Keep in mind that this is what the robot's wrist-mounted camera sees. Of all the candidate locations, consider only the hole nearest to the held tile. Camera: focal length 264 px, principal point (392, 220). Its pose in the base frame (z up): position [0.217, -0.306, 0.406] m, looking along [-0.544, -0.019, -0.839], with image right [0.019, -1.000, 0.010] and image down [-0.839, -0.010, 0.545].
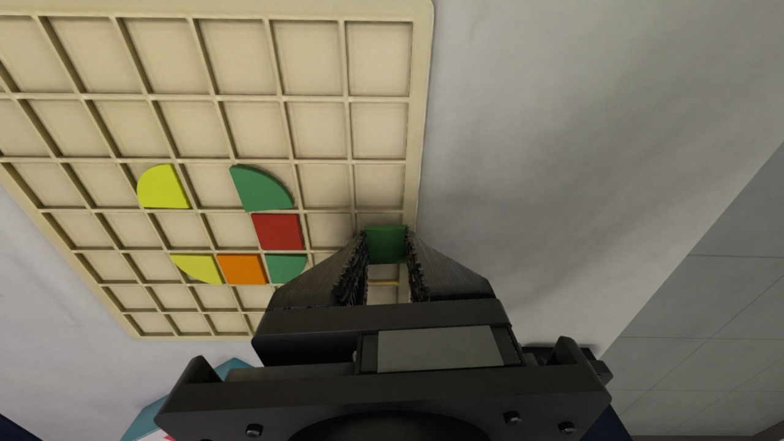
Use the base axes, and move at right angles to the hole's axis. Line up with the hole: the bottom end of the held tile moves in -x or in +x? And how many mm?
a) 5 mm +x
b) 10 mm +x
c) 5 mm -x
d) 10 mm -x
a

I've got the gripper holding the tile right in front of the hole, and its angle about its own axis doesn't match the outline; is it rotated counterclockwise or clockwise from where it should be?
It's rotated 2° counterclockwise from where it should be.

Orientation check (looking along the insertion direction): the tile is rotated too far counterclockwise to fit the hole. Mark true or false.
True

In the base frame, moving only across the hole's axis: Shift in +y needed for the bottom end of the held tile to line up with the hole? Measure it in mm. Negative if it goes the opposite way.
5

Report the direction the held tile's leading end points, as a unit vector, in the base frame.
[-0.01, 0.01, -1.00]

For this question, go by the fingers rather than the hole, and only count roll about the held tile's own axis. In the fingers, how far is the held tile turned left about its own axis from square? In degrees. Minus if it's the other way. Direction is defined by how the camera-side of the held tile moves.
-2

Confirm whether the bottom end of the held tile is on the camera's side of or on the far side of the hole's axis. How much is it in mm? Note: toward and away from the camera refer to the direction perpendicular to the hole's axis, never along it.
Far side, 5 mm

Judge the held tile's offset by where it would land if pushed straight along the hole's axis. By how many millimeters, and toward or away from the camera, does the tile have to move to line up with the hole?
5 mm toward the camera.

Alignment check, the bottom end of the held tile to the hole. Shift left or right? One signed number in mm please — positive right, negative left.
-5

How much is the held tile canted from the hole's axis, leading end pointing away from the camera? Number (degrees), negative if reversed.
1
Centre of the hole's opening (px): (379, 233)
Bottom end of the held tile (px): (386, 242)
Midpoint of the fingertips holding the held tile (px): (386, 239)
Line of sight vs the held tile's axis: 37°
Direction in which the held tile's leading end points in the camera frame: [-0.02, -0.53, 0.85]
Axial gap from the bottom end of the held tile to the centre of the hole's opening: 3 mm
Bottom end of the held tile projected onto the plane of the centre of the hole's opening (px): (386, 239)
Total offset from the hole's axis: 7 mm
